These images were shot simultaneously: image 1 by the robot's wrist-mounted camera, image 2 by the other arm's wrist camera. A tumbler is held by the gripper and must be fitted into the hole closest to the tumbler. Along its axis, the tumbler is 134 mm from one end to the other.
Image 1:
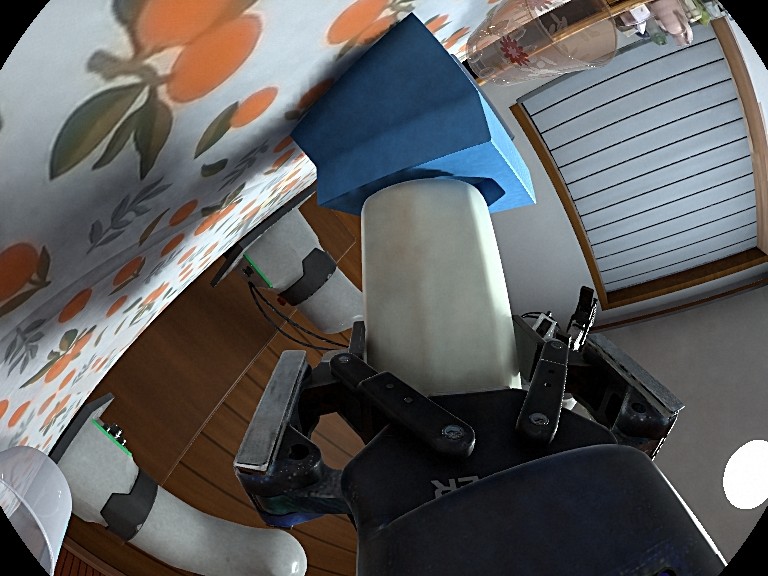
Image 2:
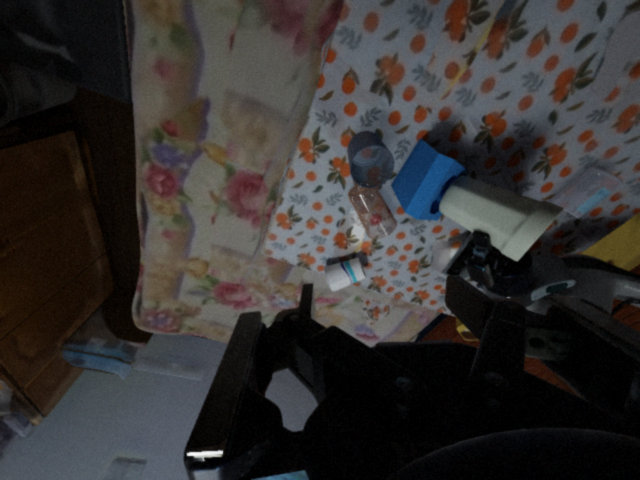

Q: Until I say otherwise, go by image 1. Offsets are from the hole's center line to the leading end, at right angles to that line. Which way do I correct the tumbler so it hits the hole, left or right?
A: right
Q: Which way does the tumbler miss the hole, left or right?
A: left
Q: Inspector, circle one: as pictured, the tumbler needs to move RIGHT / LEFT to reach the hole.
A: Right
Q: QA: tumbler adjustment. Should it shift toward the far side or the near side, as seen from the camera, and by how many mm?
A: Far side, 13 mm
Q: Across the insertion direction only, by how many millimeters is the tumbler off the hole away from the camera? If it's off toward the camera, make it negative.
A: -13 mm
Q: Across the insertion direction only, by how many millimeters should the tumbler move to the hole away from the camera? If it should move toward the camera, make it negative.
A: +13 mm
